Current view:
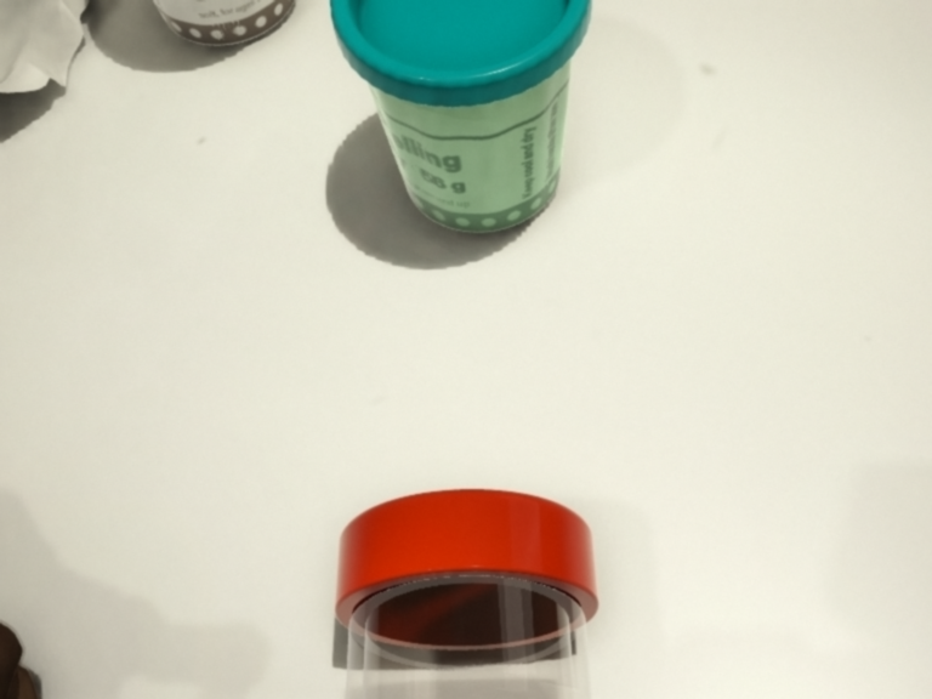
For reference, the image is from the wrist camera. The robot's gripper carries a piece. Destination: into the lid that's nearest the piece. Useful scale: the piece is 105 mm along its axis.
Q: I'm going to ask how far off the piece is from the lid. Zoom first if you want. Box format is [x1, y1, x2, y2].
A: [180, 199, 680, 699]
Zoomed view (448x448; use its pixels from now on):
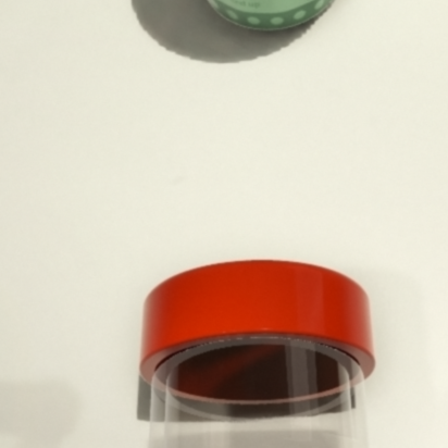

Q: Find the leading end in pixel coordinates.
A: (257, 382)

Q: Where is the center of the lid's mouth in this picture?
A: (257, 370)

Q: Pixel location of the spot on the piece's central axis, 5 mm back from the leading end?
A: (258, 409)

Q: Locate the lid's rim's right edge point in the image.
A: (360, 369)

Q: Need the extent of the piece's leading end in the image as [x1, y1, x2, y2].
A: [152, 336, 363, 420]

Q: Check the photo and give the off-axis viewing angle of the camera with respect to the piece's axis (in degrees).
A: 67

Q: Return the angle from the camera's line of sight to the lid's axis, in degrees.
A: 73

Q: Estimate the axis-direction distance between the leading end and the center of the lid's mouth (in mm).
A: 3.9

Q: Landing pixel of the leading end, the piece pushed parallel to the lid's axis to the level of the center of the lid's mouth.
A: (257, 361)

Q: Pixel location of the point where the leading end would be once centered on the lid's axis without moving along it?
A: (257, 391)

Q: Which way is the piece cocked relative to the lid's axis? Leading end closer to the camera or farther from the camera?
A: farther

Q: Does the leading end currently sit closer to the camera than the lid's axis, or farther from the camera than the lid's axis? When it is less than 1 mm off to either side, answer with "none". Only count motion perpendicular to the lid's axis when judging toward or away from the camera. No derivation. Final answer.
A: closer

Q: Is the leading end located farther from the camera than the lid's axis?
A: no
